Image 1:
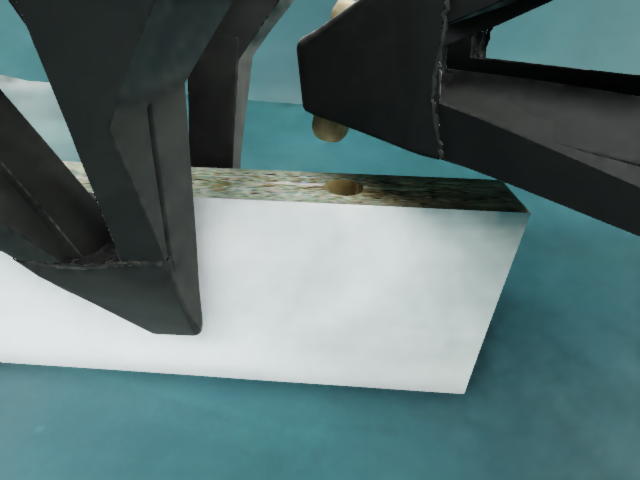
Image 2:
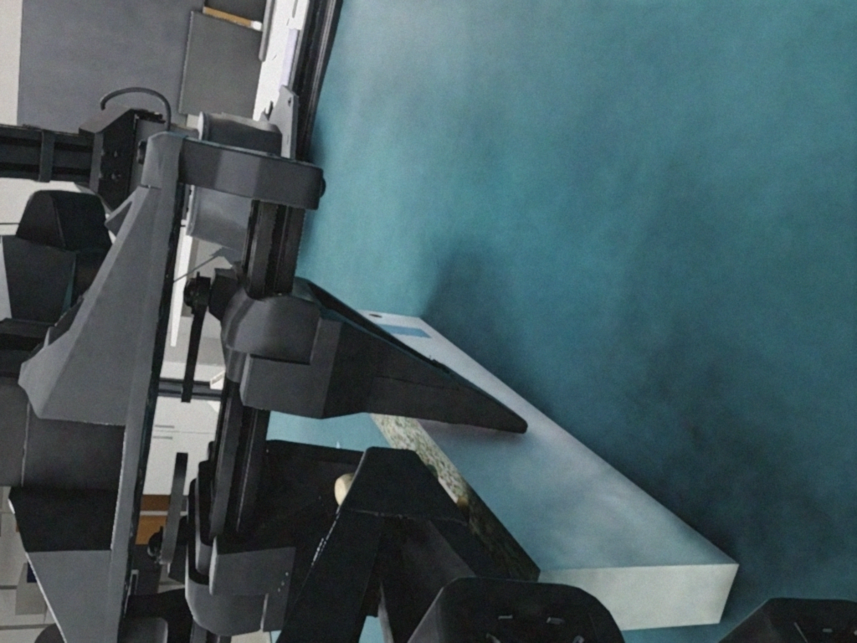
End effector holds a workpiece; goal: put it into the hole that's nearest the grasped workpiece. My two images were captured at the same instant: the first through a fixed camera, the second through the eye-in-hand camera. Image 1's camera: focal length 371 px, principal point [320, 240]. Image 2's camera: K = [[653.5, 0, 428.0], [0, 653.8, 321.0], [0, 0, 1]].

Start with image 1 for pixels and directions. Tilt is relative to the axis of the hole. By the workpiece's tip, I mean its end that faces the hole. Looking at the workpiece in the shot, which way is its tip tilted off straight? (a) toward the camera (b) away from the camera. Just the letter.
b

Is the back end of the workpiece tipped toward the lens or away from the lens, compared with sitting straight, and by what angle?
Toward the lens, 6°

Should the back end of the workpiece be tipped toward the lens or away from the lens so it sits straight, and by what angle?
Away from the lens, 6°

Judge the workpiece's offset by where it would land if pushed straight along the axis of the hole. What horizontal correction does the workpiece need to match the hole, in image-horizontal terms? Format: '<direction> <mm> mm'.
right 3.7 mm

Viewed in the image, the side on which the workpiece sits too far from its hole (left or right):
Left

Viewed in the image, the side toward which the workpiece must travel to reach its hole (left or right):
Right

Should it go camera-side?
Yes.

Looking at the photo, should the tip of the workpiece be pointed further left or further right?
It should be pointed further right.

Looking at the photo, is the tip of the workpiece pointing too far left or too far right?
It's pointing too far left.
